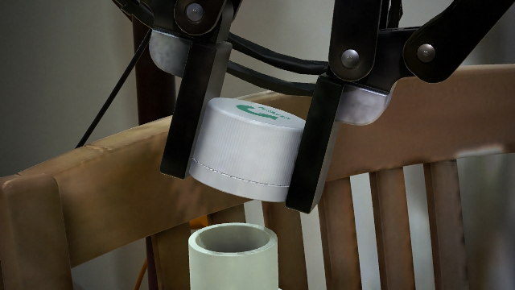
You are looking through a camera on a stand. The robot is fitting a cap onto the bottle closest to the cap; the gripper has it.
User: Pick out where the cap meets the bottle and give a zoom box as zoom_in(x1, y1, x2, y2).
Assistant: zoom_in(110, 70, 330, 290)
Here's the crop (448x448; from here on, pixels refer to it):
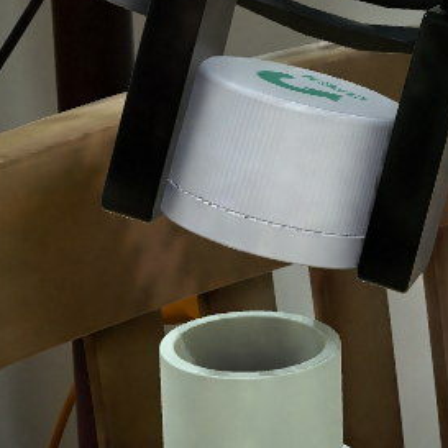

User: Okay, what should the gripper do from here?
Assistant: Tilt the cap's rear end 15.8° left and 5.6° to the near side, pivoting on its lower end. Move the cap 3 mm left and 3 mm to the far side. Then slide it straight on.
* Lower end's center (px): (267, 231)
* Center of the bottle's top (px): (250, 342)
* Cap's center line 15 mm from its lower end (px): (295, 126)
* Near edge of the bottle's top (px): (250, 377)
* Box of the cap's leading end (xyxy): [158, 195, 377, 270]
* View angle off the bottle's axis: 68.5°
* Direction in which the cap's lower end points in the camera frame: [-0.25, 0.95, 0.19]
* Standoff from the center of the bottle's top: 17 mm
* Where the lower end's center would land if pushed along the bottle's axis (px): (271, 349)
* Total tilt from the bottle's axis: 16.8°
